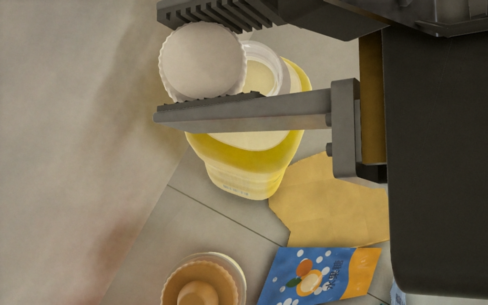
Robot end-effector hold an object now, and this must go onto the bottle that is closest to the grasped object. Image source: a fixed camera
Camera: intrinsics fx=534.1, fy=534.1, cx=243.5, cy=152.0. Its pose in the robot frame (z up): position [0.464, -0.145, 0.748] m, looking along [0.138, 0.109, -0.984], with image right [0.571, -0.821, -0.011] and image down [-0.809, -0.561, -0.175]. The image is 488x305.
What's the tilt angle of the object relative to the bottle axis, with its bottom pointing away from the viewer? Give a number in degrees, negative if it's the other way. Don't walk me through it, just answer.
0.9
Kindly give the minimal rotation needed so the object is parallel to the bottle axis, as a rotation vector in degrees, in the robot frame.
[-2, -1, 0]
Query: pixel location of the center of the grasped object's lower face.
(204, 74)
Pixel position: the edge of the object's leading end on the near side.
(209, 114)
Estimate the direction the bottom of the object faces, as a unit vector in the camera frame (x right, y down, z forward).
[-0.03, 0.16, 0.99]
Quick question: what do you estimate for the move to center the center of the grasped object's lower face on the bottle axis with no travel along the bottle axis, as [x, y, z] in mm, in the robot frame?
[10.8, -11.8, 0.0]
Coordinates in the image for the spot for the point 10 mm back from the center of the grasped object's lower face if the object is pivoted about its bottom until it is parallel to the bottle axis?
(202, 65)
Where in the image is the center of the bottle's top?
(247, 72)
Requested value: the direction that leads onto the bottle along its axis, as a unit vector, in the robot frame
[0.00, 0.00, -1.00]
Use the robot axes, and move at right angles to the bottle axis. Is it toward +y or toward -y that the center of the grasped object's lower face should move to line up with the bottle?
-y
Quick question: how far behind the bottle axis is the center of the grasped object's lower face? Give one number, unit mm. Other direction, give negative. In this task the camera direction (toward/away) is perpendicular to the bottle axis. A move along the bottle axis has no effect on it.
0.0
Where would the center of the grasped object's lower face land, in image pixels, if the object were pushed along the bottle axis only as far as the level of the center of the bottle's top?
(205, 78)
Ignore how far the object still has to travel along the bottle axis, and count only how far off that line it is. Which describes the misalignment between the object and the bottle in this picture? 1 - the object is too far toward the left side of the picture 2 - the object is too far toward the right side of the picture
1
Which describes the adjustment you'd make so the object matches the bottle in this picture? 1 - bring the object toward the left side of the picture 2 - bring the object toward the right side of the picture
2
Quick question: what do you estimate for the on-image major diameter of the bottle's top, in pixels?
68
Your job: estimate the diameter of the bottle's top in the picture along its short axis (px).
64
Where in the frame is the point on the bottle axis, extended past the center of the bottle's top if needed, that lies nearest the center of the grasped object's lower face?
(247, 68)
